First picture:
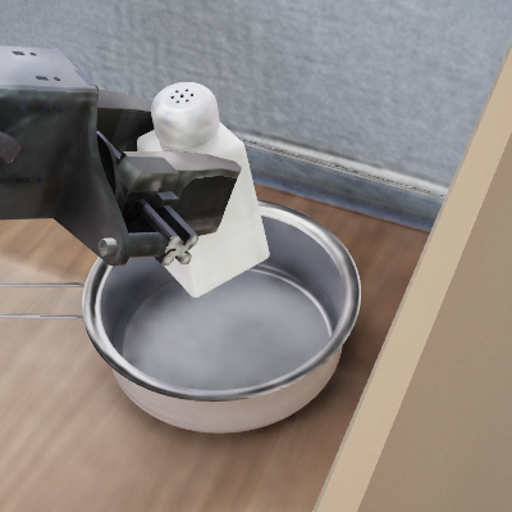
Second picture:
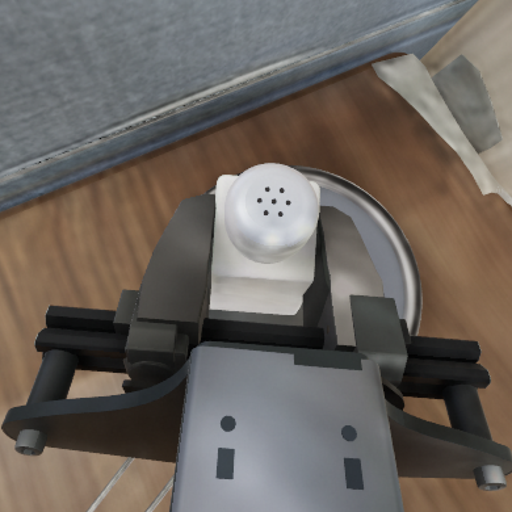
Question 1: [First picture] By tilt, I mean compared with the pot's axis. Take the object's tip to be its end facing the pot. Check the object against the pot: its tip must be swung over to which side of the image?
Left
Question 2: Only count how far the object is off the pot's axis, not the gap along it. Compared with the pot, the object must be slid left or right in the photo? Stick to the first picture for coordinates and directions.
Right
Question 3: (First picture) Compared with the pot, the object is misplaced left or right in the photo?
Left
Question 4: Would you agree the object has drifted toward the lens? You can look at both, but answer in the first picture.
No
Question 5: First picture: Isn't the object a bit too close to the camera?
No
